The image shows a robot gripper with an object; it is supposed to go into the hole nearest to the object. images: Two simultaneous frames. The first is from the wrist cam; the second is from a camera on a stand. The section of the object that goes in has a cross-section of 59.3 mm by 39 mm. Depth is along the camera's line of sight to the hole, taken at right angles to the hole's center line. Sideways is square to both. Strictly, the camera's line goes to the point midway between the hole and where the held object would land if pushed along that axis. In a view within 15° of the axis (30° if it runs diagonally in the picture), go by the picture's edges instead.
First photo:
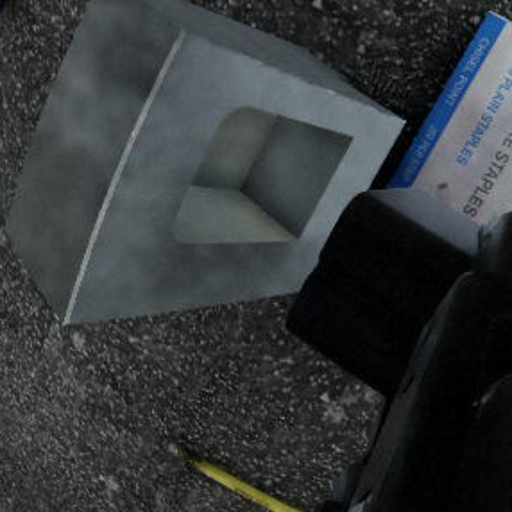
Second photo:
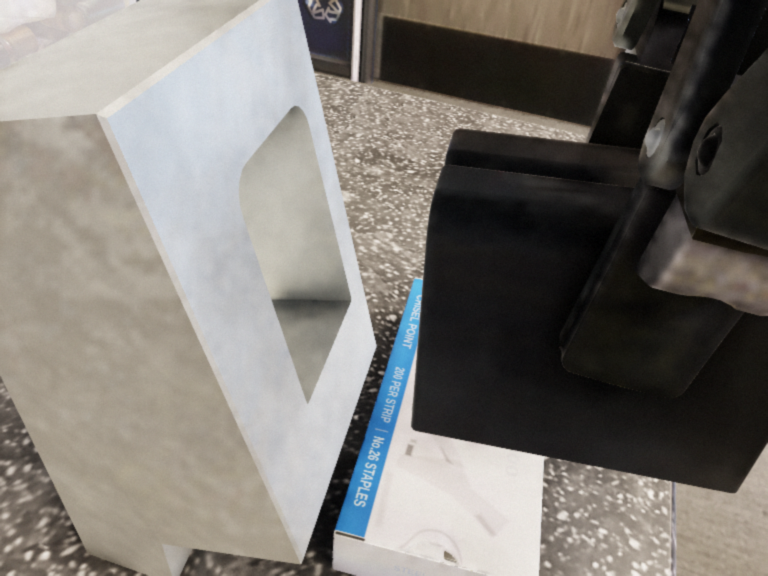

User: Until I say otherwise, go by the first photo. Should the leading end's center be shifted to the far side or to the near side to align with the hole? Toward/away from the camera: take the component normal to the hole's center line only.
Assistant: near side
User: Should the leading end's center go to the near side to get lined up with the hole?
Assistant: yes
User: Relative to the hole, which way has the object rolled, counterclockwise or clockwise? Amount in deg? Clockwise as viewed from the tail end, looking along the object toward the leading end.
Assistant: 2° clockwise
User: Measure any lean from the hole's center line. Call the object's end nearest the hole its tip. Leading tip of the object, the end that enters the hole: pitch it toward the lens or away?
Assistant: Away
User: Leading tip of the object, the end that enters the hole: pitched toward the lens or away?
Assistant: Toward the lens
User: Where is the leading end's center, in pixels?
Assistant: (353, 249)
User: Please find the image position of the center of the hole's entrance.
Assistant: (269, 184)
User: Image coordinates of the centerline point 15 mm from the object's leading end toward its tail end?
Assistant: (400, 279)
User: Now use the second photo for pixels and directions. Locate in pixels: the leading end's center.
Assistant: (430, 277)
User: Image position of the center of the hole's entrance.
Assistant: (304, 253)
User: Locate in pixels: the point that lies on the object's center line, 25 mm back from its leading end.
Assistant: (544, 294)
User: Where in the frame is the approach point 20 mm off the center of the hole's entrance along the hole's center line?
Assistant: (387, 253)
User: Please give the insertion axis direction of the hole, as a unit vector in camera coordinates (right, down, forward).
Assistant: [-0.96, -0.01, 0.28]
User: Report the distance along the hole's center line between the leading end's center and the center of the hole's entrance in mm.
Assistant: 29 mm
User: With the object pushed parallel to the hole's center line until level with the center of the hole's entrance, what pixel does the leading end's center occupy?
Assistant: (308, 276)
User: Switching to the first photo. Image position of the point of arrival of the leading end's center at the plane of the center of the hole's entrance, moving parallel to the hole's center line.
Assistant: (278, 190)
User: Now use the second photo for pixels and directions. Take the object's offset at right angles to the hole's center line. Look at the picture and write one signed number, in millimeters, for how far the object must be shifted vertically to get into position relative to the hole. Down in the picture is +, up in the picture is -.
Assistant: -5 mm
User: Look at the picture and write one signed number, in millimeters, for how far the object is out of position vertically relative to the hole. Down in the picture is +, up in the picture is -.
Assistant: +5 mm
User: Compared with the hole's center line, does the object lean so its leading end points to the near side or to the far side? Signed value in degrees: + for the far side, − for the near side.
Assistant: -6
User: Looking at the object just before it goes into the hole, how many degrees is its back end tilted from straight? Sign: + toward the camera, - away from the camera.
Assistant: -6°
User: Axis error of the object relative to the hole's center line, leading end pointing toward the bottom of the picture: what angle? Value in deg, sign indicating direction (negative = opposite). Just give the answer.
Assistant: -8
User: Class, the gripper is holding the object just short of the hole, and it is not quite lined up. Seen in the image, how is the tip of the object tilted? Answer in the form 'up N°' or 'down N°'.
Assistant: up 8°
